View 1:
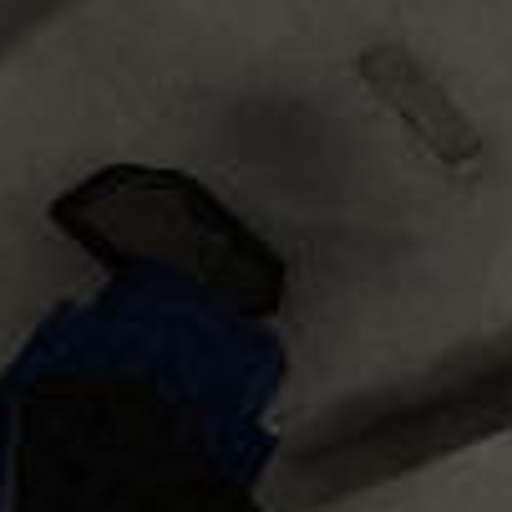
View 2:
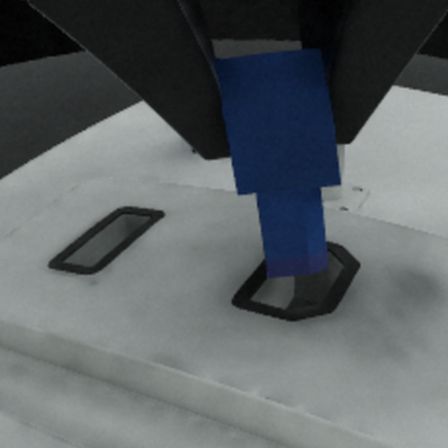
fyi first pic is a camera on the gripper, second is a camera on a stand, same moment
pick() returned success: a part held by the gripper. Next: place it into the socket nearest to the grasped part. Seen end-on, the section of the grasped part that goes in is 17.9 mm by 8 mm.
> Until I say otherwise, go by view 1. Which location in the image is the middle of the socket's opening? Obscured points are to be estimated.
(179, 252)
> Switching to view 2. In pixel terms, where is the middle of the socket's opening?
(303, 274)
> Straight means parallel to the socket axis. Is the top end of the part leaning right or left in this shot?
Left.
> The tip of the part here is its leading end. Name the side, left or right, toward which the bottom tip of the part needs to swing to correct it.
left
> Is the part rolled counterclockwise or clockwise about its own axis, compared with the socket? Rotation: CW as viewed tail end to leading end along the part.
Counterclockwise
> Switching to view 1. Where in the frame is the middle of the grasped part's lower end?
(204, 319)
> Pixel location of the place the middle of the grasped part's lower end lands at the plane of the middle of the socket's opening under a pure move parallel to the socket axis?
(210, 278)
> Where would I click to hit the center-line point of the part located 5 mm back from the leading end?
(180, 355)
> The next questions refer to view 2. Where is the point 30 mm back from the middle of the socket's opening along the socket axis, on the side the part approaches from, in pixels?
(303, 78)
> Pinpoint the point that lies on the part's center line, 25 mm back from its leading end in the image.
(268, 80)
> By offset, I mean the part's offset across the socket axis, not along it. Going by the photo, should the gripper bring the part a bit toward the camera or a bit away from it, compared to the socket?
A bit away from the camera, 4 mm.
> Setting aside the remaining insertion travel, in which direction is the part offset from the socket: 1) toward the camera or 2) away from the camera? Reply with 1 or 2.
1
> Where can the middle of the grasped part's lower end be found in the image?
(294, 258)
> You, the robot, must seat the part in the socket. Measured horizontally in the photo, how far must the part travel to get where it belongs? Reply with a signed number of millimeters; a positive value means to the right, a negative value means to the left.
+1 mm
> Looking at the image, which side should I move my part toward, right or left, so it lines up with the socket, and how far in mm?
Right, 1 mm
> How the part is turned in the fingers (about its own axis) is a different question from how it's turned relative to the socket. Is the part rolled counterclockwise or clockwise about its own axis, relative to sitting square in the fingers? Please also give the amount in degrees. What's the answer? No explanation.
Clockwise, 2 degrees
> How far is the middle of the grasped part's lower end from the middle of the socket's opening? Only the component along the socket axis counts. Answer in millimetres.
5 mm
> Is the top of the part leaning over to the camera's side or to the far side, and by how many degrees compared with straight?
To the far side, 17 degrees.
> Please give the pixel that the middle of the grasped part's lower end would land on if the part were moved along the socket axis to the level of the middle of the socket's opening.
(294, 289)
